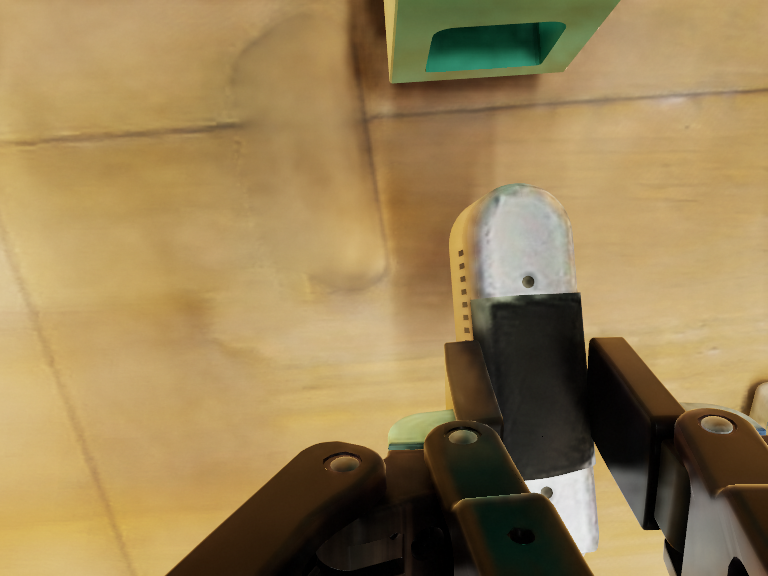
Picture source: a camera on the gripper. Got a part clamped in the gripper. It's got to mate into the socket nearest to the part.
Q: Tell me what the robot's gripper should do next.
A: Roll the part 5° counterclockwise, as seen from its tail end. Shift the part 2.6 mm closer to the camera. Then guide it straight in.

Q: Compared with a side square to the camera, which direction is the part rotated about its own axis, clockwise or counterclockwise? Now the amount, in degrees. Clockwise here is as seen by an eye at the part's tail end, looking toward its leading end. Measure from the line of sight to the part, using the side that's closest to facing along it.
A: 16° clockwise

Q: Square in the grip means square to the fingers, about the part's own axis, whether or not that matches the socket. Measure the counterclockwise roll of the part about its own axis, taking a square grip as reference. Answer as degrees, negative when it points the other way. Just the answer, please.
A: -6
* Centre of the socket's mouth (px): (491, 48)
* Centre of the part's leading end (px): (504, 190)
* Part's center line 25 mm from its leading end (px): (513, 299)
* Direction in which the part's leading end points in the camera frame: [-0.08, -1.00, 0.03]
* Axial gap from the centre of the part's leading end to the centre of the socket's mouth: 31.8 mm
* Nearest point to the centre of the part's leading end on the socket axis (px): (502, 188)
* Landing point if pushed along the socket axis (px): (494, 52)
